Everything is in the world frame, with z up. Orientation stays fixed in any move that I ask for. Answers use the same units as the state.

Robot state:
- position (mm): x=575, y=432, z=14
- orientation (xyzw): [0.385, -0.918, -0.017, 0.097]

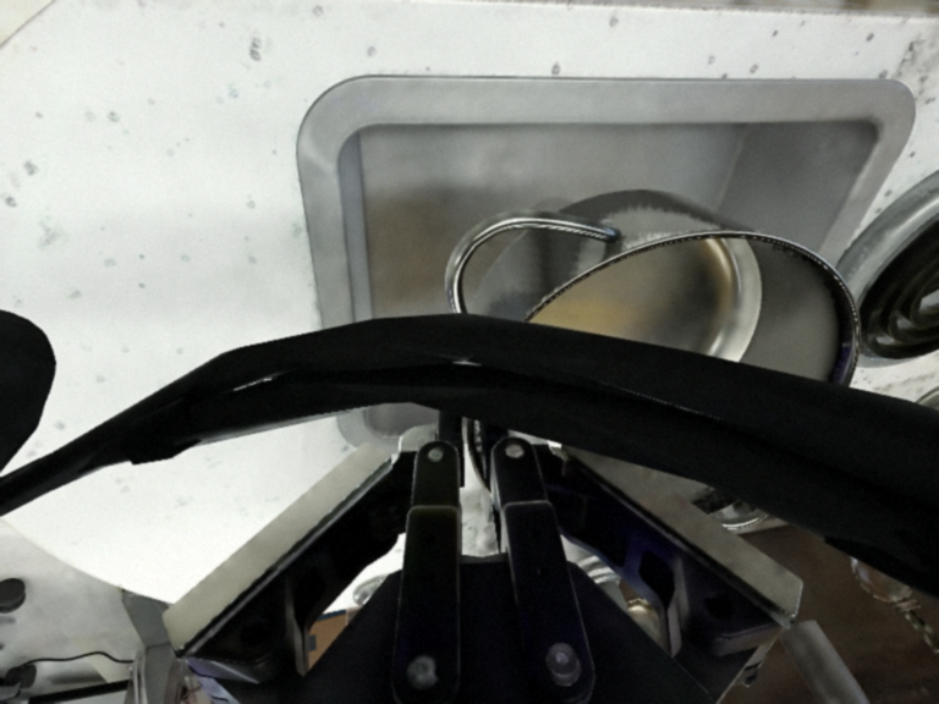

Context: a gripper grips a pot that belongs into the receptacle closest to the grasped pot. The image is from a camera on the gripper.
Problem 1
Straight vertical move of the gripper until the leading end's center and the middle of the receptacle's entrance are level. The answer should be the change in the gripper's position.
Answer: x=0, y=0, z=-24
